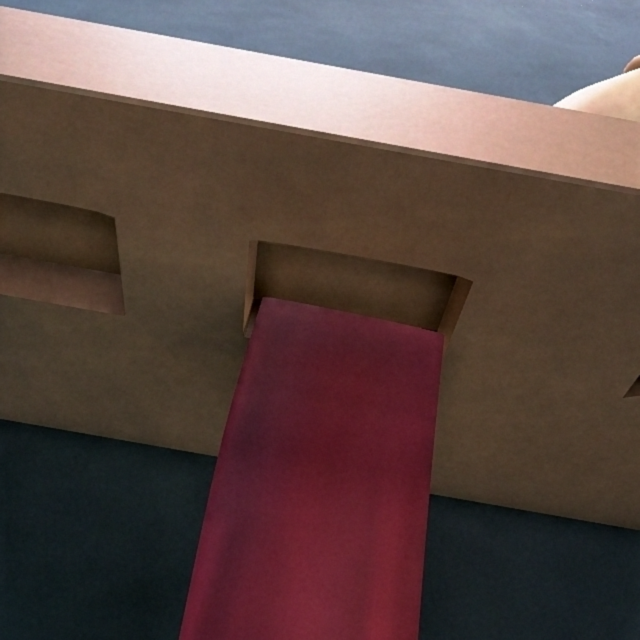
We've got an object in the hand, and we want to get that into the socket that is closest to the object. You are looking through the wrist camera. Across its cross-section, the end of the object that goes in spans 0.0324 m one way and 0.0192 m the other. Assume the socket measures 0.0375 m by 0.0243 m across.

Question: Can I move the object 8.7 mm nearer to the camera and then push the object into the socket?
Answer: No. Tilt the object's rear end 4 degrees further from the camera, pivoting on its leading end. Then make that move, and slide it straight in.
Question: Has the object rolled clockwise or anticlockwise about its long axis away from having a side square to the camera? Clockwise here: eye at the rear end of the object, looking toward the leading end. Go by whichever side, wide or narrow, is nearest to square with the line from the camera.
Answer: clockwise
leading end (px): (344, 351)
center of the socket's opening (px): (350, 309)
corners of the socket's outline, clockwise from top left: (249, 236), (475, 277), (437, 371), (242, 336)
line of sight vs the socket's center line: 44 degrees
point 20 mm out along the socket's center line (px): (339, 398)
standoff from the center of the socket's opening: 2.2 mm
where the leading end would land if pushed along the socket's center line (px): (345, 342)
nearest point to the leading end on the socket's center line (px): (349, 317)
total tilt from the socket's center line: 4 degrees
